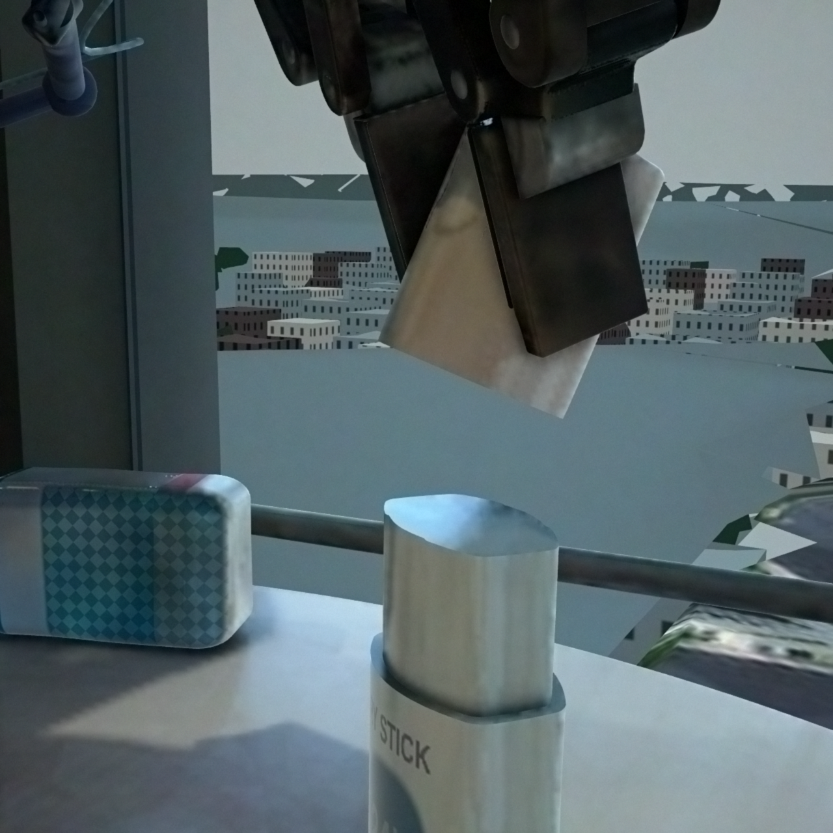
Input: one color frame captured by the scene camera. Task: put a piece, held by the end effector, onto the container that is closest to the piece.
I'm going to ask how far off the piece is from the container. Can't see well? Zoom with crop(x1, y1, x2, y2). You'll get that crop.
crop(310, 220, 740, 650)
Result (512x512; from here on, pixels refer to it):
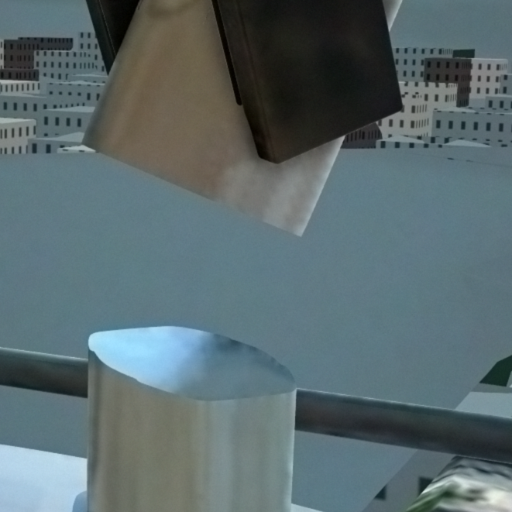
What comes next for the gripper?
Tilt the piece's tail end 21 degrees left and 6 degrees toward the camera, pivoting on its bottom. Move the piece 0.1 cm right and 0.9 cm toward the camera. Then push it straight on.
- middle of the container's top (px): (186, 357)
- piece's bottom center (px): (183, 189)
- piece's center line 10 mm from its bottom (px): (209, 128)
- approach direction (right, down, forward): [-0.02, 0.99, 0.16]
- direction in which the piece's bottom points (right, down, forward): [-0.39, 0.92, 0.07]
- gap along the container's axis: 2.4 cm
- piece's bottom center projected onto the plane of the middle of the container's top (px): (179, 341)
